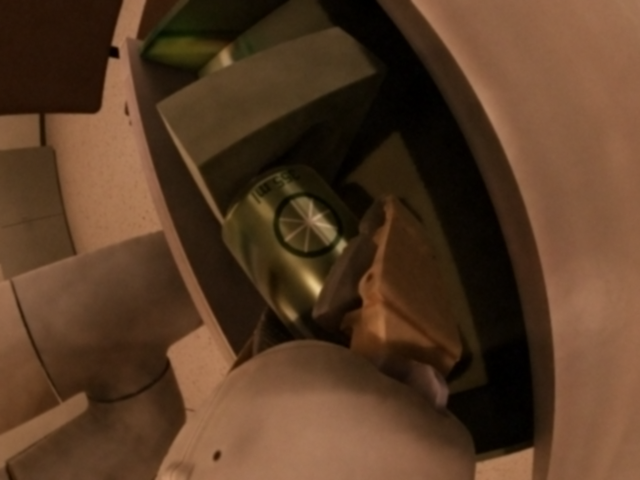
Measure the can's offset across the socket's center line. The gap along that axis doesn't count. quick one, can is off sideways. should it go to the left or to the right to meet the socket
to the right
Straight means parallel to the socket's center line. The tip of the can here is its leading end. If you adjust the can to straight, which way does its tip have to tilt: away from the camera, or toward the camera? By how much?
Toward the camera, 5.9 degrees
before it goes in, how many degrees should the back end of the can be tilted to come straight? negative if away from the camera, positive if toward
-5.9°
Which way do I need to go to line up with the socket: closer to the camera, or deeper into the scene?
Deeper into the scene.
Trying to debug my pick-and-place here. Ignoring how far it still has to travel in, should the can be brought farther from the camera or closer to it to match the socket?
Farther
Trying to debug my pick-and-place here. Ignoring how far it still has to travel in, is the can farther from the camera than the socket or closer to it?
Closer
